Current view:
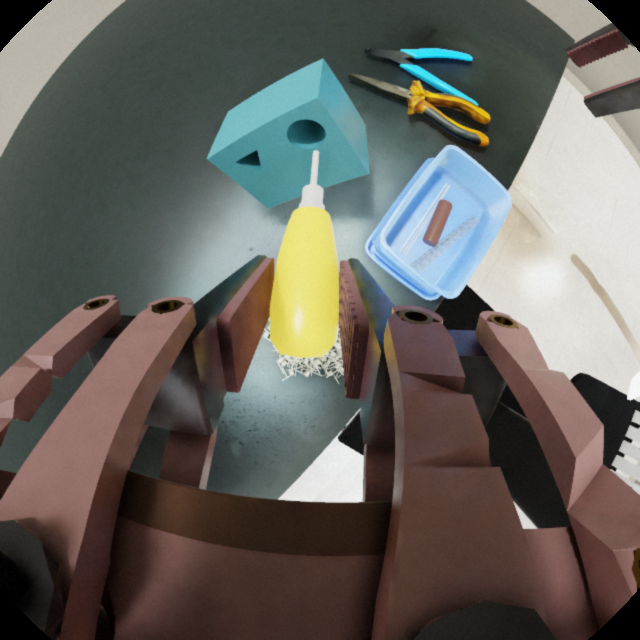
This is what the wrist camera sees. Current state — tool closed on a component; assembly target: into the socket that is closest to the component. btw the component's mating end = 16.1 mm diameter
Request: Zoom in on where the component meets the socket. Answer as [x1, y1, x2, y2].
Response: [220, 30, 440, 250]
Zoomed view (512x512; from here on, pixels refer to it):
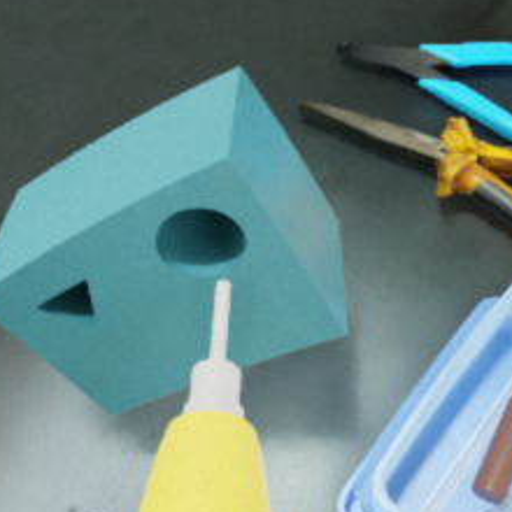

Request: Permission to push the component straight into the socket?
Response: Not yet. Tilt the component's tail end 5° to the near side, pivoting on its leading end. Shift the component 6.0 mm left and 2.8 mm to the far side. Then push it straight in.
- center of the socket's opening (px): (200,243)
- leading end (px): (223,284)
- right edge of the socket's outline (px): (246,248)
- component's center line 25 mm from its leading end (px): (216,377)
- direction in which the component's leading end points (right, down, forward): [0.05, -0.98, 0.19]
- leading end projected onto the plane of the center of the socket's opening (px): (228,237)
